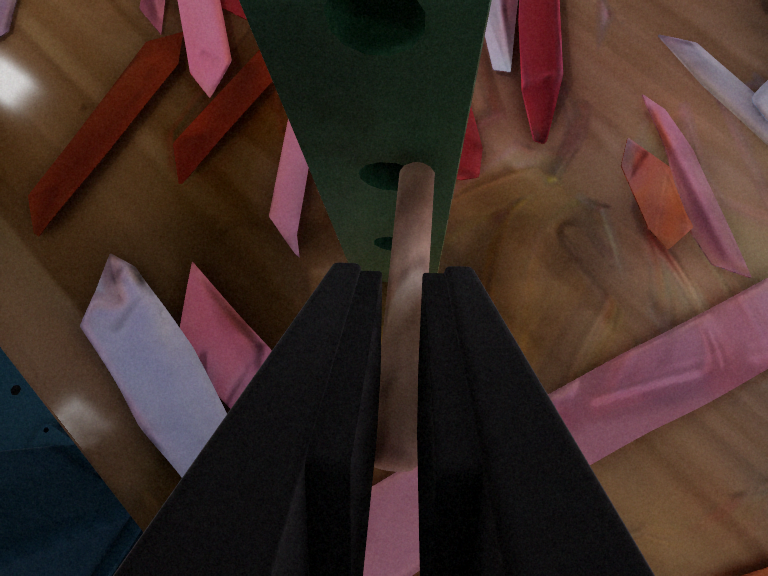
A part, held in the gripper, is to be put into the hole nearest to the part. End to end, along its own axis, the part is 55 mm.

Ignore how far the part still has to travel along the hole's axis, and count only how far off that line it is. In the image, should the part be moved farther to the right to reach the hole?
No

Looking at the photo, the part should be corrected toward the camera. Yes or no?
No

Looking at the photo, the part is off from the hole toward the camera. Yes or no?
Yes

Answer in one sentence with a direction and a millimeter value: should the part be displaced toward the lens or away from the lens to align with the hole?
It should be displaced 8.3 mm away from the lens.

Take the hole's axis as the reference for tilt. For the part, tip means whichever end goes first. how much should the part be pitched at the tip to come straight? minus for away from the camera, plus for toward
+15°

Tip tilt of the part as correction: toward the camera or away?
As correction, the tip should be tilted 15° toward the camera.
